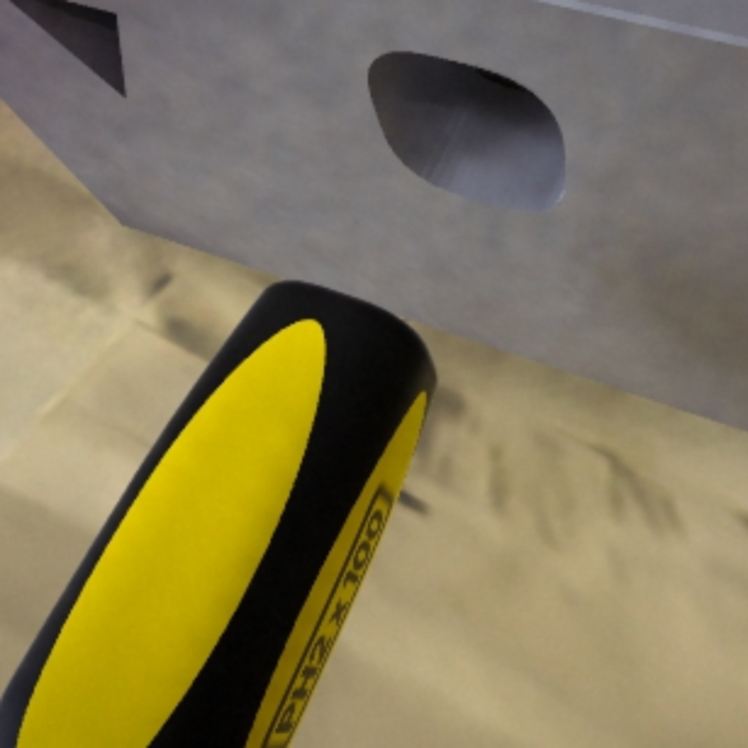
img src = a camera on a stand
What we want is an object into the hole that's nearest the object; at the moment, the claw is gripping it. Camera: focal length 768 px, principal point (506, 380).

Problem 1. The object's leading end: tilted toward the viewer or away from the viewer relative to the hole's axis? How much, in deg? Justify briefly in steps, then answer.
Leading end at (364, 320)
50 mm back along its center line: (159, 714)
If it were straight, that would be at (162, 715)
The difference has a component of 0.4 px toward the viewer
At about 2.02 px/mm, that's 0.4 / 2.02 = 0.2 mm
Its back end leans asin(0.2 / 50) = 0° that way
Answer: 0 degrees

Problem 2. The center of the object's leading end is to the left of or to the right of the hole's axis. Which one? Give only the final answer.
Left

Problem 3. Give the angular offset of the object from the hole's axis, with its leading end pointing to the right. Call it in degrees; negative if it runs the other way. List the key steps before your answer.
Leading end at (364, 320)
50 mm back along its center line: (159, 714)
If it were straight, that would be at (162, 715)
The difference has a component of 3.1 px to the left
At about 9.63 px/mm, that's 3.1 / 9.63 = 0.3 mm
Its back end leans asin(0.3 / 50) = 0° that way
Answer: 0

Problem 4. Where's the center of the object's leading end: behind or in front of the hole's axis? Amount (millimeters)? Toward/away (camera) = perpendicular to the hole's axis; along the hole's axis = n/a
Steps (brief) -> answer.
Leading end at (364, 320), hole at (468, 139)
Gap along the axis ≈ 28.9 mm
Pushed straight in, it lands at (453, 146)
Its miss has a component of 13.0 px away from the viewer
Scale that way ≈ 4.06 px/mm
Offset = 13.0 / 4.06 = 3.2 mm
Answer: 3.2 mm behind

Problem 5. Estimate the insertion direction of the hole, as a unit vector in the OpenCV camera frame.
[0.37, -0.87, 0.33]

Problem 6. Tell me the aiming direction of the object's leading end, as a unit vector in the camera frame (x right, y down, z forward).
[0.38, -0.87, 0.33]

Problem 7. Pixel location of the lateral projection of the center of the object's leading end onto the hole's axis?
(378, 317)
